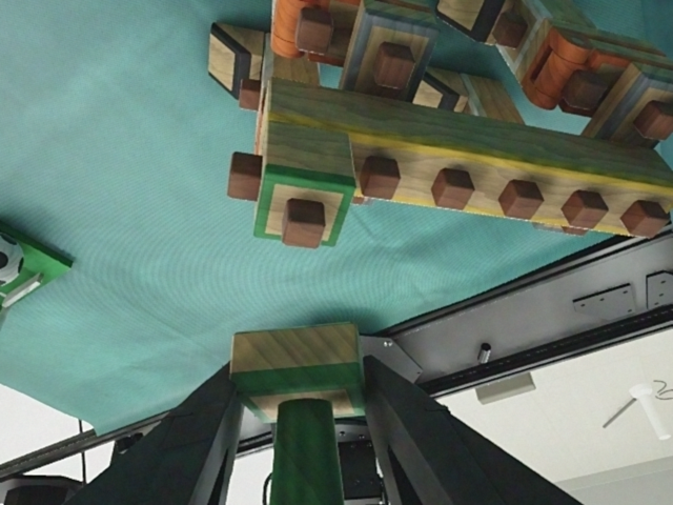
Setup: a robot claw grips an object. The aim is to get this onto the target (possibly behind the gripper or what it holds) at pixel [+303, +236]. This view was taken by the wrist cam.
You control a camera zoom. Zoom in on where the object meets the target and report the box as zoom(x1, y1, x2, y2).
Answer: zoom(80, 85, 500, 505)
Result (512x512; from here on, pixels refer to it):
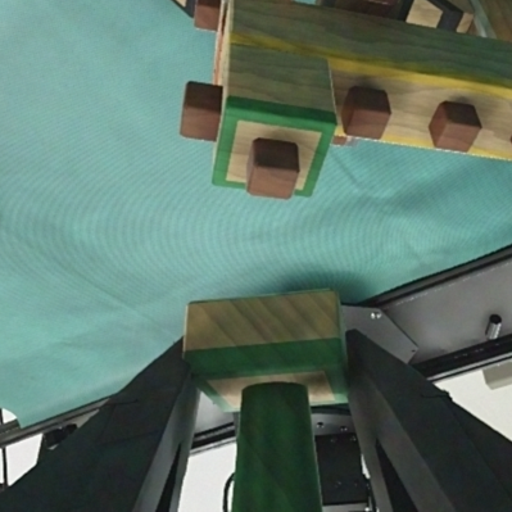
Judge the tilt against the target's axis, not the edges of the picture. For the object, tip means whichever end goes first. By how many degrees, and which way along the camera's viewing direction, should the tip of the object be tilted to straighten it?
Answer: 11° away from the camera
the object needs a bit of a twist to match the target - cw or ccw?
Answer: cw
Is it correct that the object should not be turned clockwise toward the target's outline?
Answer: No
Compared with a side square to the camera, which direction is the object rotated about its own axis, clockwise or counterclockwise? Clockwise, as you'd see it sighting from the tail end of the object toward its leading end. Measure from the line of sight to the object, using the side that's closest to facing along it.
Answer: counterclockwise
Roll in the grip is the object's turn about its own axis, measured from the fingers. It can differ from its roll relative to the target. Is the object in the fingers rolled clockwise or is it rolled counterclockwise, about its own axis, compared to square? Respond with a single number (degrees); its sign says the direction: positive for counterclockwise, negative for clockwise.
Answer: 13
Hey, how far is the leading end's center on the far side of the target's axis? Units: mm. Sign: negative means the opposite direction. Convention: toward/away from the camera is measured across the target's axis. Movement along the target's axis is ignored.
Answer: -2.1
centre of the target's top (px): (273,184)
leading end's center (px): (273,319)
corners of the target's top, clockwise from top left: (254,165), (300,171), (290,202), (246,197)
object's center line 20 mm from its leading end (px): (275,411)
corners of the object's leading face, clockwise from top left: (184,299), (337,285), (348,337), (222,347)
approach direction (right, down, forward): [-0.07, -0.74, 0.67]
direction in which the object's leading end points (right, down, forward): [-0.05, -0.85, 0.52]
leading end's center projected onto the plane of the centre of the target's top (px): (270,179)
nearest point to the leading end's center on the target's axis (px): (277,324)
